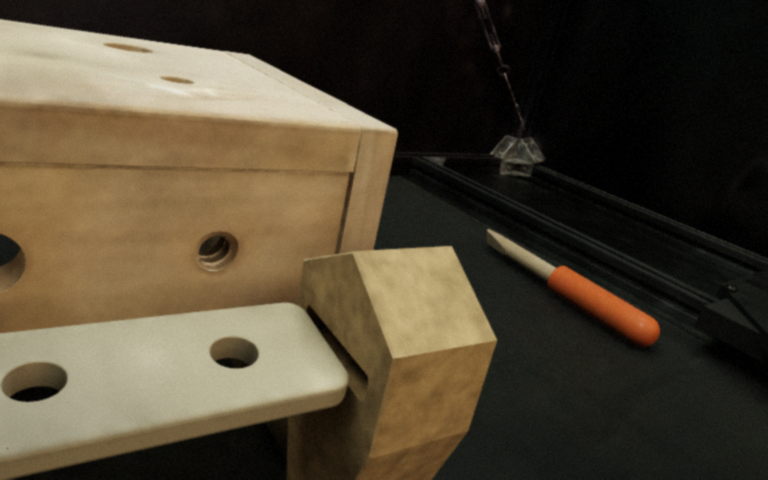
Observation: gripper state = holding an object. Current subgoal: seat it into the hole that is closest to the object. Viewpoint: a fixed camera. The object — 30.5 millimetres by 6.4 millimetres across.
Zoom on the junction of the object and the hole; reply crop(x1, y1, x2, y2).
crop(0, 20, 460, 480)
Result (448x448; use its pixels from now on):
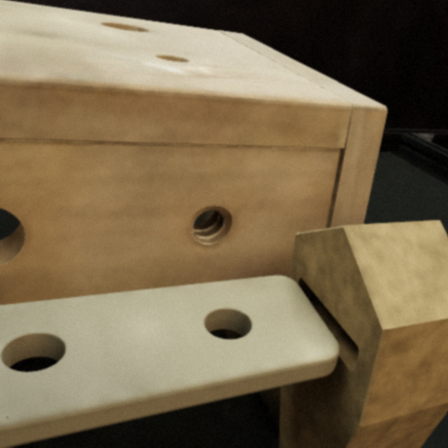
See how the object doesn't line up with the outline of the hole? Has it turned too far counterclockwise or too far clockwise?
clockwise
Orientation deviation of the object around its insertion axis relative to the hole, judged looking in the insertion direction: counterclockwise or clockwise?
clockwise
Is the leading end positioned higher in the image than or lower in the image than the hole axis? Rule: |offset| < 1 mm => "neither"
neither
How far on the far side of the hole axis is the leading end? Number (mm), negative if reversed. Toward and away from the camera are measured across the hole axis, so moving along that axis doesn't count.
1.5
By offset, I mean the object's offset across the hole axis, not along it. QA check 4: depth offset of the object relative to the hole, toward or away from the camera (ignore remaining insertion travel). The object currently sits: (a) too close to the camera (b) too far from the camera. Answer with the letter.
b
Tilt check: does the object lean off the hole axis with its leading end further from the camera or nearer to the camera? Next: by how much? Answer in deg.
1° further
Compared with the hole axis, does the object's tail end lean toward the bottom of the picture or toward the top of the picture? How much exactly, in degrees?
0°
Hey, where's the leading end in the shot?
(316, 320)
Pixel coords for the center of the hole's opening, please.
(324, 321)
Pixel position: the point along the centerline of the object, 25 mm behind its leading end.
(211, 337)
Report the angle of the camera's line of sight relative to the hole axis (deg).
63
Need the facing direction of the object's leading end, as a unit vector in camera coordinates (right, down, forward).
[0.83, -0.04, 0.56]
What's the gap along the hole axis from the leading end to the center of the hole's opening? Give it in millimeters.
1.4 mm
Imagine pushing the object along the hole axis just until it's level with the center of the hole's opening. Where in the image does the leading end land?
(321, 319)
